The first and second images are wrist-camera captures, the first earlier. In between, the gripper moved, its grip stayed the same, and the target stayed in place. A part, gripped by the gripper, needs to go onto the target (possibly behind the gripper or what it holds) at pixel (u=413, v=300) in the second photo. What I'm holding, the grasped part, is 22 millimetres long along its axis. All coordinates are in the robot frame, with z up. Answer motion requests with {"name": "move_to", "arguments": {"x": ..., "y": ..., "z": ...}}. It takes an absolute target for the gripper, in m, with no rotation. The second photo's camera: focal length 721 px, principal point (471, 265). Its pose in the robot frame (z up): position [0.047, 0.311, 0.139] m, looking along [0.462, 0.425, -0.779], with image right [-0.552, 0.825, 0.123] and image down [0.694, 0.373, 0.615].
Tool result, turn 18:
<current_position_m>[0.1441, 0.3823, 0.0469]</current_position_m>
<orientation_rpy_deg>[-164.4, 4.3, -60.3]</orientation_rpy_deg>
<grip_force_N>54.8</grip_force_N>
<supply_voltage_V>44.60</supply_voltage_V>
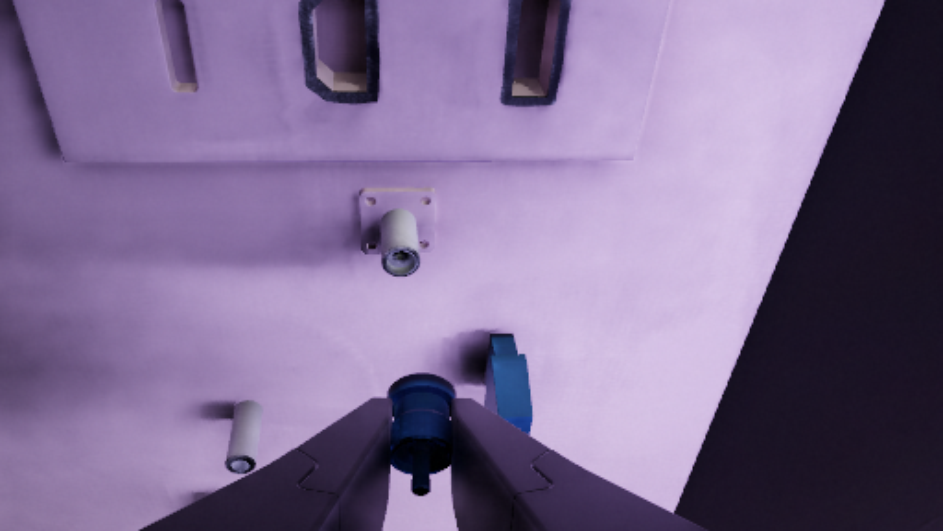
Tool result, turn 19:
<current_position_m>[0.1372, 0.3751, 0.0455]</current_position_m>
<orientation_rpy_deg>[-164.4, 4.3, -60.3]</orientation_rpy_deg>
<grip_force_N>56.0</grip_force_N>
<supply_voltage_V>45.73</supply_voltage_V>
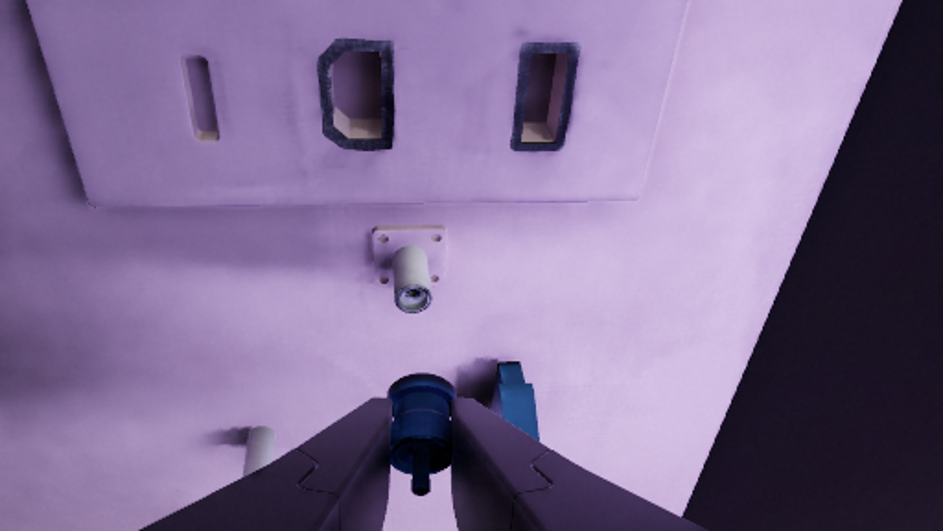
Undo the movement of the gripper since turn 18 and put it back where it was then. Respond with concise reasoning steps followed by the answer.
Now at [0.1372, 0.3751, 0.0455]
Move by [0.0069, 0.0072, 0.0014]
x: 0.1372 + 0.0069 = 0.1441
y: 0.3751 + 0.0072 = 0.3823
z: 0.0455 + 0.0014 = 0.0469
Final answer: {"name": "move_to", "arguments": {"x": 0.1441, "y": 0.3823, "z": 0.0469}}
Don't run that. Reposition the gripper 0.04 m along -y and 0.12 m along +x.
{"name": "move_to", "arguments": {"x": 0.2572, "y": 0.3351, "z": 0.0455}}
